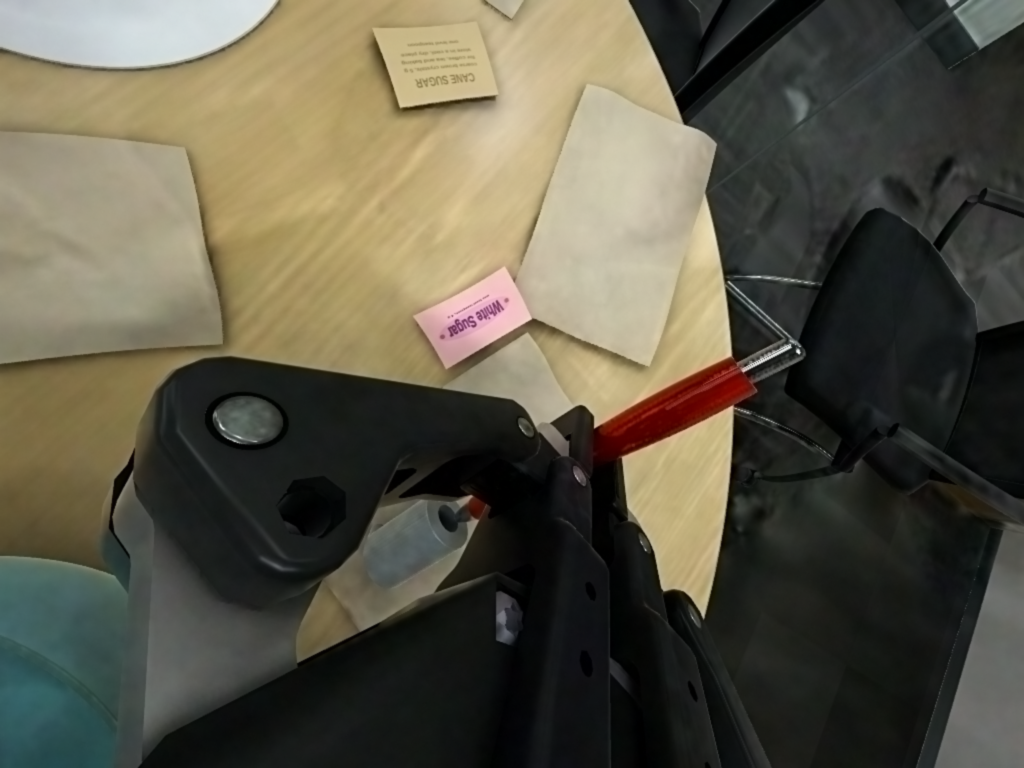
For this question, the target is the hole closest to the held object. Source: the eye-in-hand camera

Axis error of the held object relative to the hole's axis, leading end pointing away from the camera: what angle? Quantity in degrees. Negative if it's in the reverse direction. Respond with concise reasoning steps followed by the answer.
If it were straight, the held object would be seen about 58° from end-on
It's seen about 39° from end-on
Its tail end leans 58 - 39 = 19° nearer to the camera, so its leading end points further from the camera
Answer: 19
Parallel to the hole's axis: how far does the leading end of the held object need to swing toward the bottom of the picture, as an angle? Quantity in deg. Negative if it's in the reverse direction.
4
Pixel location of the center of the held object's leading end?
[457, 517]
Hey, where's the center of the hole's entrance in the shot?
[448, 518]
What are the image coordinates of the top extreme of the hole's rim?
[441, 505]
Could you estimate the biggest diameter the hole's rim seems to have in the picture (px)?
29
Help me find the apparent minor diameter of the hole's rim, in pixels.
16
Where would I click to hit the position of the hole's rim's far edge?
[455, 514]
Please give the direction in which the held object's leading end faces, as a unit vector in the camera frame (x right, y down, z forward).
[-0.68, 0.51, 0.52]
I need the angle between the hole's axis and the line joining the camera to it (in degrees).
57
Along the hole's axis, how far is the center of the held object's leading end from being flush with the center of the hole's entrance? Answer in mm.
4.1 mm
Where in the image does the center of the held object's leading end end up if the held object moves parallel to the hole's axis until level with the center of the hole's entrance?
[450, 522]
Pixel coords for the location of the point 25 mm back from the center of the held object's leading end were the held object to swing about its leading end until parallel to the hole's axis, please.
[499, 490]
